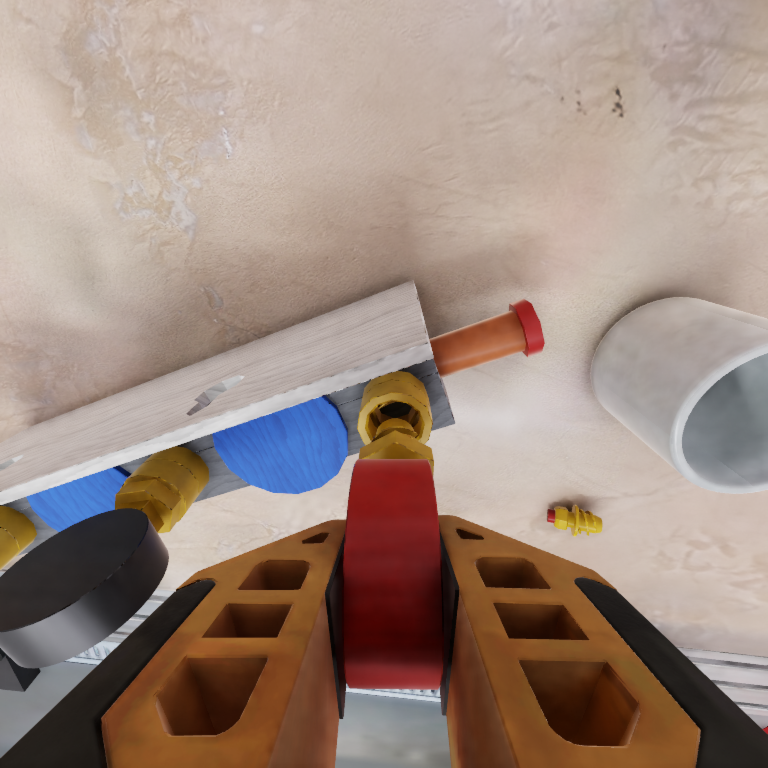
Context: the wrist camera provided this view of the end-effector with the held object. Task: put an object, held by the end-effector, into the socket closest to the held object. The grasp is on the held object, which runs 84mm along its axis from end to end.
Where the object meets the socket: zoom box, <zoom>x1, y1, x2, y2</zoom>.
<zoom>310, 360, 480, 530</zoom>
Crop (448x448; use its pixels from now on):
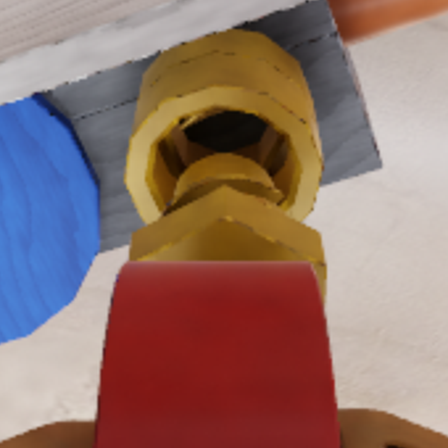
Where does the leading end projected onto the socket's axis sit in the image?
[223, 175]
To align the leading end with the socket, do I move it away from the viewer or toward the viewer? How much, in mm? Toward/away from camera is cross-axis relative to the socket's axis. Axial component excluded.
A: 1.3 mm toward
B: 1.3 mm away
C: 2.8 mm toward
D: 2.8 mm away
C
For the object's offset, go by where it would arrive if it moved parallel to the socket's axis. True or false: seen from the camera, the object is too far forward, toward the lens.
False
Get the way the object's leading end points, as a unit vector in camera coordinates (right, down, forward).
[0.02, -0.39, 0.92]
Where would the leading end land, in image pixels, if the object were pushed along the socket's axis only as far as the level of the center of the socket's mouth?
[224, 190]
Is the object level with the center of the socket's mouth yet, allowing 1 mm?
Yes
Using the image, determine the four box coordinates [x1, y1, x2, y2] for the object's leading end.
[176, 149, 273, 232]
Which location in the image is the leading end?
[224, 191]
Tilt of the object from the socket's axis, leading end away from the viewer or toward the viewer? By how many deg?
Away, 1.4°
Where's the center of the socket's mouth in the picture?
[223, 174]
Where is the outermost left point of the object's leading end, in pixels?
[176, 190]
